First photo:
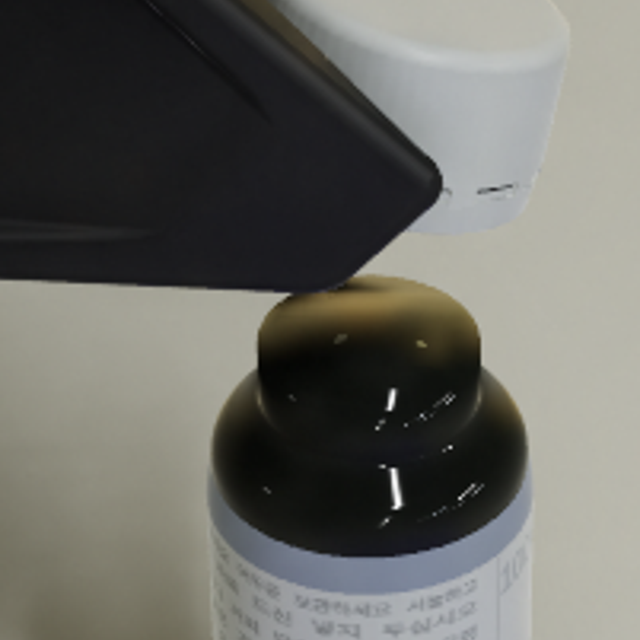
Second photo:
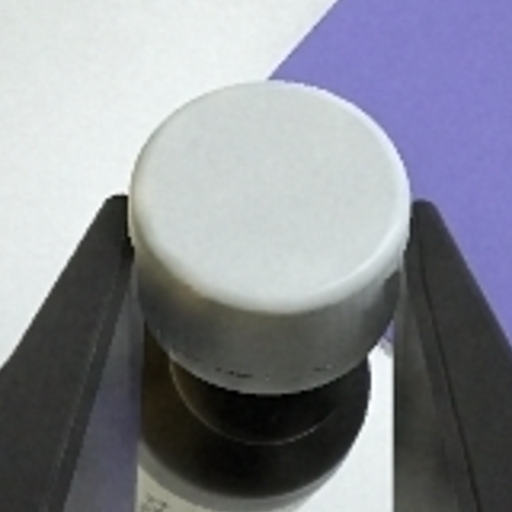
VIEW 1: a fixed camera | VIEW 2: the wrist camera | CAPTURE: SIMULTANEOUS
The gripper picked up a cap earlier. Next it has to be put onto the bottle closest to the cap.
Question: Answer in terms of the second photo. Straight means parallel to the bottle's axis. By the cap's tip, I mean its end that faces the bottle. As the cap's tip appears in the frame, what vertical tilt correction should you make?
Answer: Tip tilted up

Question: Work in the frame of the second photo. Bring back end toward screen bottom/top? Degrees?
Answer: Toward screen bottom, 12.0°

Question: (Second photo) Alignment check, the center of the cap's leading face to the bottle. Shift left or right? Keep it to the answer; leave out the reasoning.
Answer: Right

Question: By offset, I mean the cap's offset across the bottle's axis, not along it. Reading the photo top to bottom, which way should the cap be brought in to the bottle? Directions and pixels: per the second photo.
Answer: Toward the bottom

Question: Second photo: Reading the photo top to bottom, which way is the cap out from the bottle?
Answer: Toward the top
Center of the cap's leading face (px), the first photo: [382, 165]
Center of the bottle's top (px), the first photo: [368, 340]
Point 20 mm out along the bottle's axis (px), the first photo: [365, 110]
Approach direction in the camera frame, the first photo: [-0.09, 0.77, 0.63]
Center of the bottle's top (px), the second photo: [270, 341]
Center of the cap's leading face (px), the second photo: [267, 280]
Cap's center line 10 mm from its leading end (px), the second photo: [268, 213]
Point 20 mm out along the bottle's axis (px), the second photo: [328, 264]
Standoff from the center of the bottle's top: 13.2 mm
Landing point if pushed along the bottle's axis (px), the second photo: [232, 330]
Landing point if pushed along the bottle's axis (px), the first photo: [384, 314]

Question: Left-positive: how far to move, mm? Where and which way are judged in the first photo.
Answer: 1.2 mm

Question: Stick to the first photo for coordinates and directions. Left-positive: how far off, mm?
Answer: -1.2 mm
